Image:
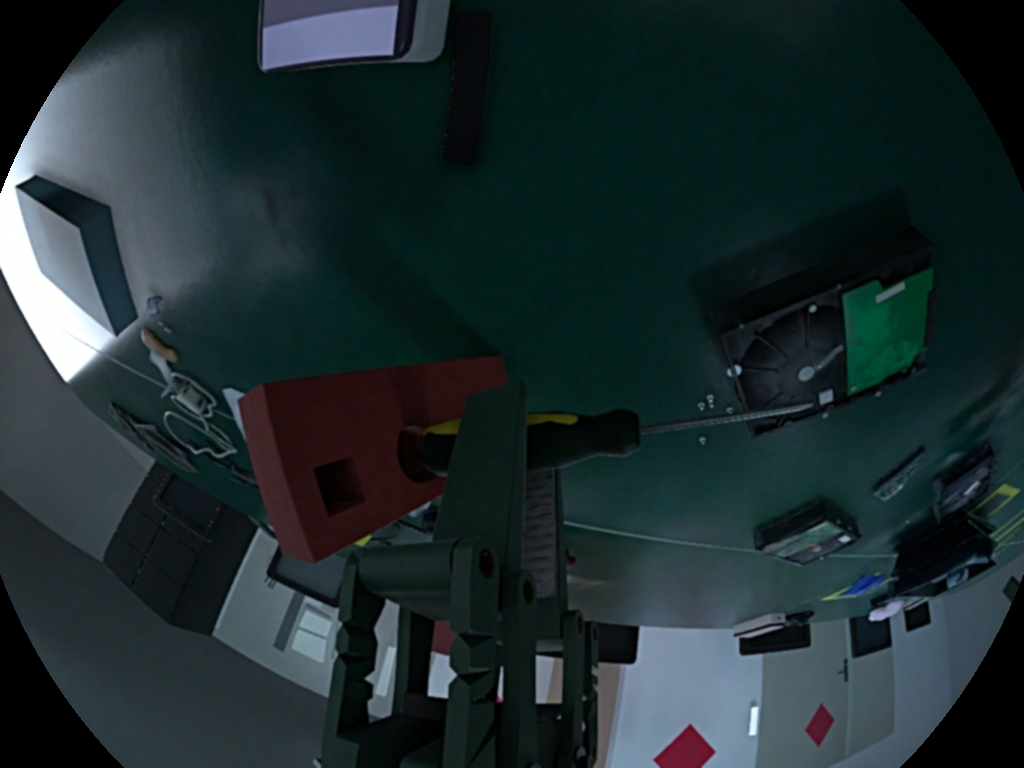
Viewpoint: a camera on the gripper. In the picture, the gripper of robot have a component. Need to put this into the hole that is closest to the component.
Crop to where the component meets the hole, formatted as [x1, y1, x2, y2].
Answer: [320, 310, 580, 570]
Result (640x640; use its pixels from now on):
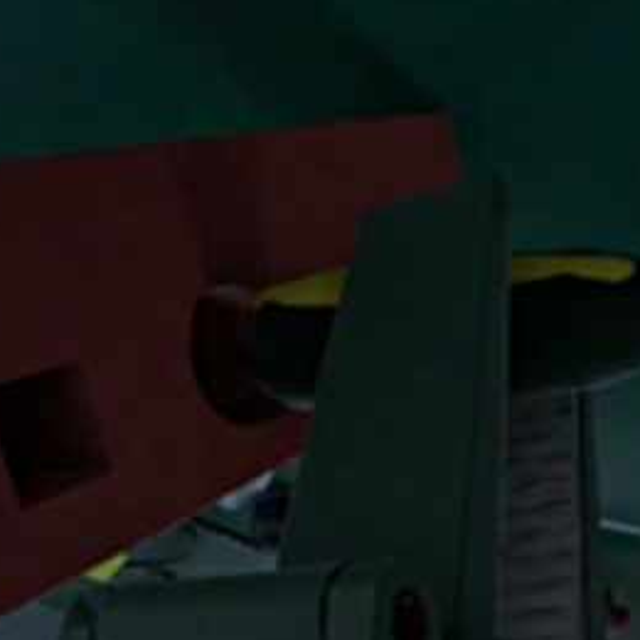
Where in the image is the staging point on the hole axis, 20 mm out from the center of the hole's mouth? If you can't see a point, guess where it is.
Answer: [327, 342]
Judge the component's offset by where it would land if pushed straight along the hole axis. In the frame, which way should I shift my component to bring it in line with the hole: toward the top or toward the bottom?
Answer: bottom
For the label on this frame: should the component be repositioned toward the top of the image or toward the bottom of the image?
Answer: Bottom
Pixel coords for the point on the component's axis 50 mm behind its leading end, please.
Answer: [508, 326]
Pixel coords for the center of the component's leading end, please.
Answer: [254, 345]
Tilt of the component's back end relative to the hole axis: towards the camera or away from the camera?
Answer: Away
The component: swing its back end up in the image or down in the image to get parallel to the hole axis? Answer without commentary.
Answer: Up
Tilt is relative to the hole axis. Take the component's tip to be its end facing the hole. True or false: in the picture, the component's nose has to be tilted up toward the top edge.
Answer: False
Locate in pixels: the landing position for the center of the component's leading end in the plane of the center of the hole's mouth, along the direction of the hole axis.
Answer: [249, 346]
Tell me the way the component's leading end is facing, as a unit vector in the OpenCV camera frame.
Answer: [-0.90, 0.14, 0.42]
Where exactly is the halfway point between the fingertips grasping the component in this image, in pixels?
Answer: [479, 288]
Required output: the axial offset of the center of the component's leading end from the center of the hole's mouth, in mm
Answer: 1.1 mm
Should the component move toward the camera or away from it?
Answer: toward
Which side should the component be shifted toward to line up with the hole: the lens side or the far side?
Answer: the lens side
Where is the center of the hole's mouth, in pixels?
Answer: [242, 356]
